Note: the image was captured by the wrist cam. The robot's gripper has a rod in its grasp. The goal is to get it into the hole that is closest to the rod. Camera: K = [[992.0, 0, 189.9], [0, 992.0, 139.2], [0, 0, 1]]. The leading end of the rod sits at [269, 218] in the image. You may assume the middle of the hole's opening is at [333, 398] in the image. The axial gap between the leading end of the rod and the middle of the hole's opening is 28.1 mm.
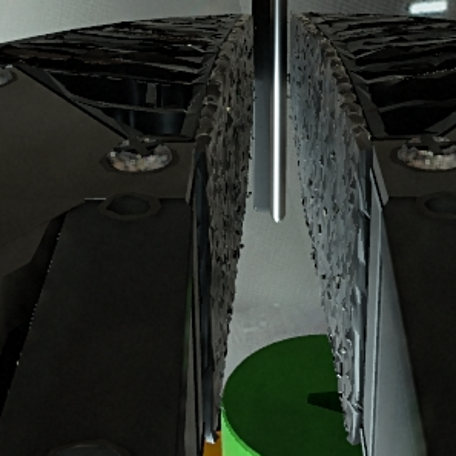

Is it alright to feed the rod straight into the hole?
Not yet. Shift the rod 10 mm right and 7 mm towards the camera. Then guide it straight in.
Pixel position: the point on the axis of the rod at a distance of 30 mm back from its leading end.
[270, 33]
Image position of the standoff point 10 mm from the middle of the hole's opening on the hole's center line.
[335, 346]
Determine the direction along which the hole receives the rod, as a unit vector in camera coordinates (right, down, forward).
[0.04, 0.91, 0.40]
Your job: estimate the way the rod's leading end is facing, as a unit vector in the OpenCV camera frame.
[0.03, 0.90, 0.44]
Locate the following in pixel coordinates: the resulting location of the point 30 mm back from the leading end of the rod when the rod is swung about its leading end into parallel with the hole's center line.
[268, 31]
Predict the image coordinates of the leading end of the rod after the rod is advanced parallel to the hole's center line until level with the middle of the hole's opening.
[270, 368]
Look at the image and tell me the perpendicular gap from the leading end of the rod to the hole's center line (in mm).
12 mm
